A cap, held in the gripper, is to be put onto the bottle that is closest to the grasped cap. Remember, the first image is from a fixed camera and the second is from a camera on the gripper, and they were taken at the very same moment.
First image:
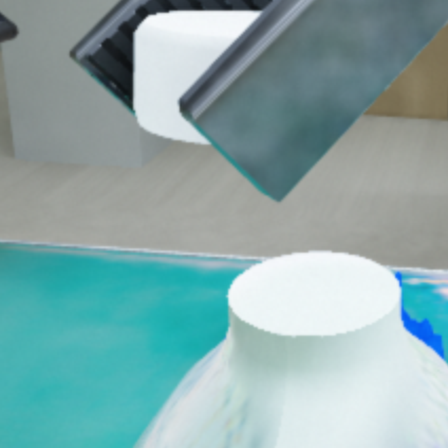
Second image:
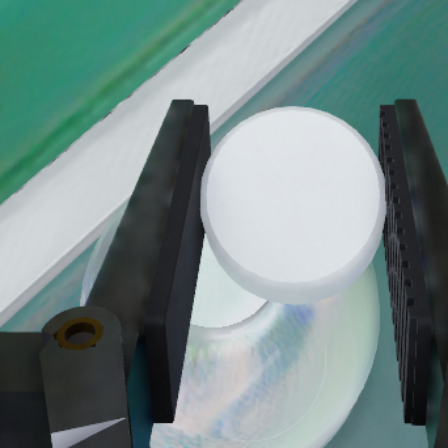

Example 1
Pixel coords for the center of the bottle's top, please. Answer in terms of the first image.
(316, 289)

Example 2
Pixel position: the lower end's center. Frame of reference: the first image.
(242, 117)

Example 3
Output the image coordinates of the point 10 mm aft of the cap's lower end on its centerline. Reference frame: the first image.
(242, 62)

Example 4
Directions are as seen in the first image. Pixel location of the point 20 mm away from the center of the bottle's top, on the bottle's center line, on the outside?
(315, 184)

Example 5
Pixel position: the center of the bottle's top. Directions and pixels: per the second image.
(215, 258)

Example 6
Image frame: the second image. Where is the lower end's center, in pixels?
(294, 212)

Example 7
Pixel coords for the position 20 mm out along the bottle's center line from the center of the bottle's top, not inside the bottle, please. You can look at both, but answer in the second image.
(205, 237)

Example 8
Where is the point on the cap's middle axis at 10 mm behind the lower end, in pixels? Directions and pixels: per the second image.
(293, 201)

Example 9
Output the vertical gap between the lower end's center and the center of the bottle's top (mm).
27.5

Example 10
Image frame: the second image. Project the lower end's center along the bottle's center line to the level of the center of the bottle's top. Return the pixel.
(298, 244)

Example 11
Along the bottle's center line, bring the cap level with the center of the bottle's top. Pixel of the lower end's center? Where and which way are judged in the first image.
(246, 256)

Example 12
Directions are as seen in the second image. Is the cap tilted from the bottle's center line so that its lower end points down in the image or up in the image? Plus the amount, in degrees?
3 degrees up

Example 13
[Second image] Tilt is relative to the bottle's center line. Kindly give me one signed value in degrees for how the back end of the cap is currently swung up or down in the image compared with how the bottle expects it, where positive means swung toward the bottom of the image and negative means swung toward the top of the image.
+3°

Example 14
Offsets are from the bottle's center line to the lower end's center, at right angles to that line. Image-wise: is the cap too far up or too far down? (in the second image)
Too far up

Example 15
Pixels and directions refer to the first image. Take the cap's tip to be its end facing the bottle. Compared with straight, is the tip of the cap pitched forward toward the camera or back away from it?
The tip is pitched forward toward the camera.

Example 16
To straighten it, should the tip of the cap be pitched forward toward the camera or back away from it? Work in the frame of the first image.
The tip should be pitched back away from the camera.

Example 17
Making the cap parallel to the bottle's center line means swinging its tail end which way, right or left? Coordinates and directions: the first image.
Left

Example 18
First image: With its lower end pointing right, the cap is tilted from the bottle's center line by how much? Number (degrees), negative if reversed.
-2
